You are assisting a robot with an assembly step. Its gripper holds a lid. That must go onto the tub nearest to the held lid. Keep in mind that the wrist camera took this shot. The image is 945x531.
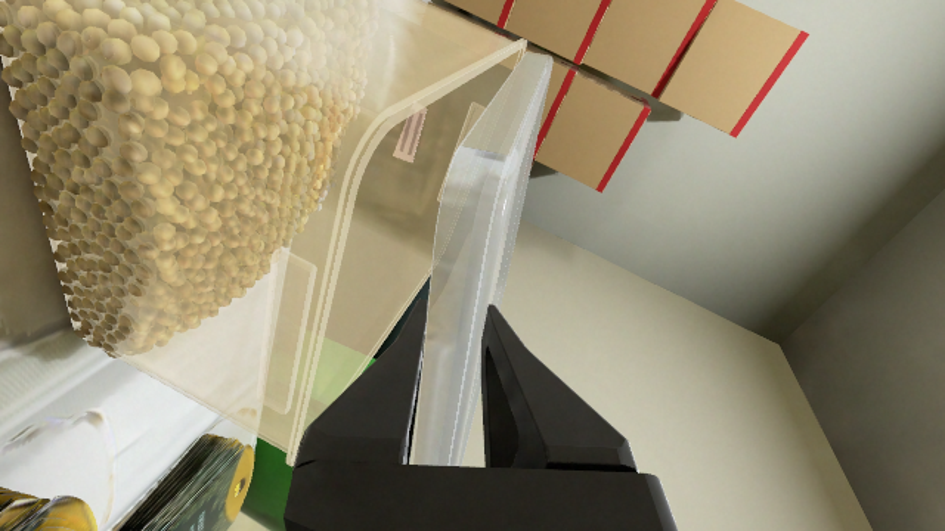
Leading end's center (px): x=476, y=259
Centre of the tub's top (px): x=425, y=229
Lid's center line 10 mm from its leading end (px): x=491, y=262
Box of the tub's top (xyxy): [286, 36, 532, 481]
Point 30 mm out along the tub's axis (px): x=466, y=249
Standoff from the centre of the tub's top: 39 mm
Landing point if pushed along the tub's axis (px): x=423, y=232
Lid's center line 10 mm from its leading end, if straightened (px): x=490, y=266

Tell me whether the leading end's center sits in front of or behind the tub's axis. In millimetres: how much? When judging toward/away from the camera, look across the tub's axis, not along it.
Hard to tell from this view: probably between 5 mm in front and 19 mm behind. A closer look or another angle would help.

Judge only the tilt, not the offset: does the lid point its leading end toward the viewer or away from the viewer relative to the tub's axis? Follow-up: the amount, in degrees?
3 degrees away

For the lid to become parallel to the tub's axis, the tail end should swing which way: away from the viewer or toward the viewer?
Away

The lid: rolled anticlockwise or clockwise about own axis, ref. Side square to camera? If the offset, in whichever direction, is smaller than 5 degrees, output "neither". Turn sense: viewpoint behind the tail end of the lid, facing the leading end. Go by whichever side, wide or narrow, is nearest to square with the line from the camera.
Anticlockwise

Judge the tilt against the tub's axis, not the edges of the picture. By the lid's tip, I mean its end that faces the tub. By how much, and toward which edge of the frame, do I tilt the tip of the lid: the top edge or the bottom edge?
14° toward the top edge
